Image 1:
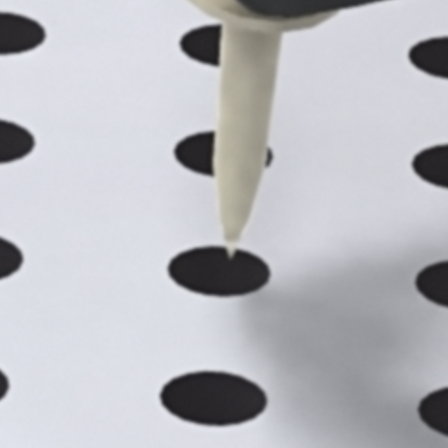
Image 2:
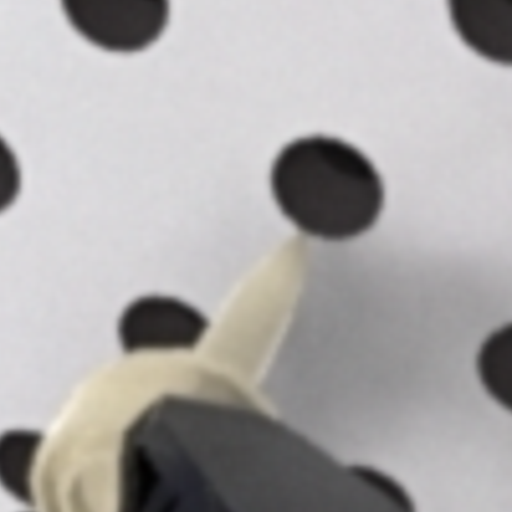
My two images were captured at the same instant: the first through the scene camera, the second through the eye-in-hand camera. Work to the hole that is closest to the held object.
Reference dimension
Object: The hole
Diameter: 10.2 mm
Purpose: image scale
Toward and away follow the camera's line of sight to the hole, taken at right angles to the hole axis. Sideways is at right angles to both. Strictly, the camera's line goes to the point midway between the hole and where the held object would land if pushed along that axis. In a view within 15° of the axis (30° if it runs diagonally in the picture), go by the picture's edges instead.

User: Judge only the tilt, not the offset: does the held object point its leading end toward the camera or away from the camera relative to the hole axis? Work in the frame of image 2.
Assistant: Toward

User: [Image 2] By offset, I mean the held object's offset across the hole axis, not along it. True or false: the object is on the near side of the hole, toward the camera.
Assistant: False

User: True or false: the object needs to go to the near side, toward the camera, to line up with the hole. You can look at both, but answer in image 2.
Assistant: True
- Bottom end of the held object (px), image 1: (230, 259)
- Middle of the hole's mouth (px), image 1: (219, 271)
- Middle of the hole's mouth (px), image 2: (326, 188)
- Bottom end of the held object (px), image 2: (307, 228)
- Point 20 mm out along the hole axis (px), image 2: (249, 309)
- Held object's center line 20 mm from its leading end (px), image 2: (226, 366)
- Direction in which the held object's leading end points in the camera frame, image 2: [0.29, -0.47, 0.83]
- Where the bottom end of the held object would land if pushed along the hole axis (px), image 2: (317, 212)
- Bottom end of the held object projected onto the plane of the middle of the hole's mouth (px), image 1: (228, 284)

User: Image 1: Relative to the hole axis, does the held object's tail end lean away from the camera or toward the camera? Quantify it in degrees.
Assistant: Toward, 2.8°
